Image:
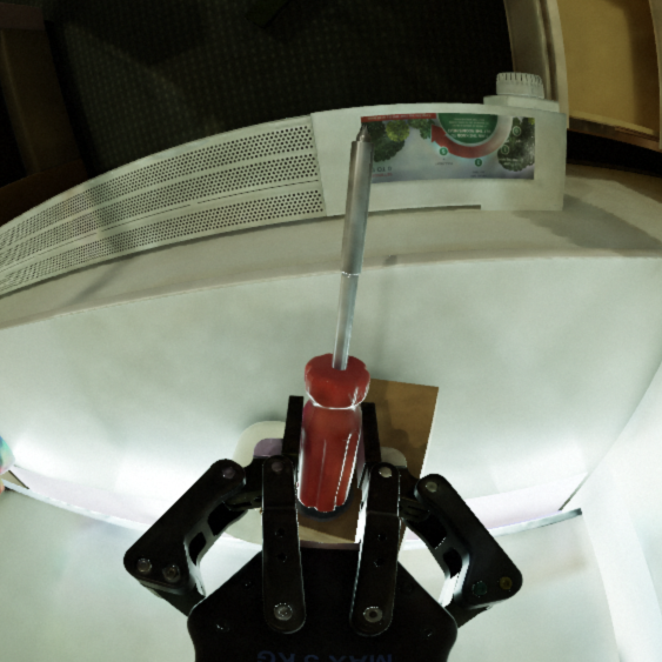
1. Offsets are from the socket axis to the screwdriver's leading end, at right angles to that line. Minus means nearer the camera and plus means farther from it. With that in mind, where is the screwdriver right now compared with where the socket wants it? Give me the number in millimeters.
-1.8 mm
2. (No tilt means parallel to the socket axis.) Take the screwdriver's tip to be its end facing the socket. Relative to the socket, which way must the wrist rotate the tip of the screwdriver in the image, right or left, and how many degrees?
Right, 16.0 degrees
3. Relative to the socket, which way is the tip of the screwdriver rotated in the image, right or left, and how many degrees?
Left, 16.0 degrees
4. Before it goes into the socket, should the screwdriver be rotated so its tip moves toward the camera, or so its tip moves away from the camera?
It should be rotated so its tip moves away from the camera.
